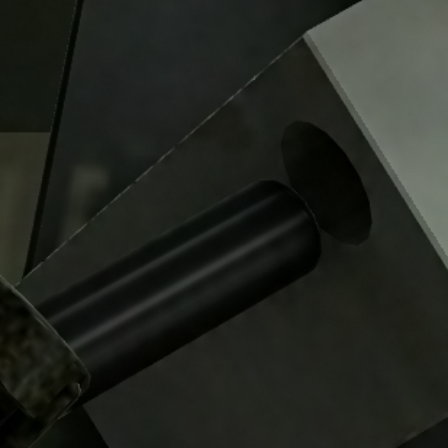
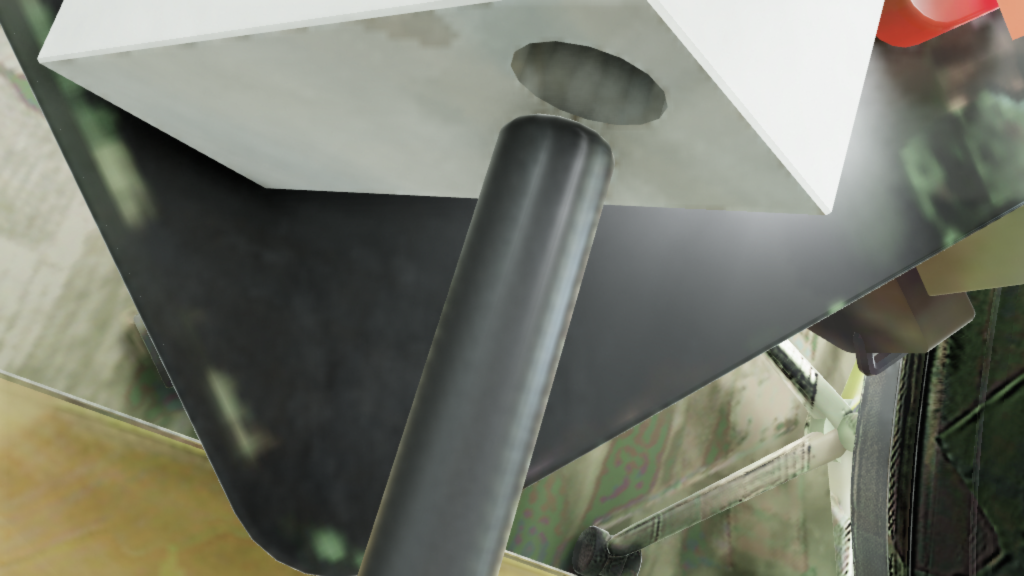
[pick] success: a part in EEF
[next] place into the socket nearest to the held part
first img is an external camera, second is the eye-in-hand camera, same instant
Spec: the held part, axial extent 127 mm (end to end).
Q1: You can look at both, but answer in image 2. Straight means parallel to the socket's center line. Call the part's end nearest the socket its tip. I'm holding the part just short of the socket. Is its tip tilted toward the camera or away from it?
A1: Away from the camera.

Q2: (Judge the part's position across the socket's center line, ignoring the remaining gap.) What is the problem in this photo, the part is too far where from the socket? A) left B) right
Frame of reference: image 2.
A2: A

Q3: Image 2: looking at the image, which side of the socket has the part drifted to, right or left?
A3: left

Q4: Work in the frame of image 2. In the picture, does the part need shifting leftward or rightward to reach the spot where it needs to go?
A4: It needs shifting rightward.

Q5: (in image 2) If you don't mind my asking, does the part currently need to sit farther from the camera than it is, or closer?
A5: closer

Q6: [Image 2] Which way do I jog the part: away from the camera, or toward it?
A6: toward
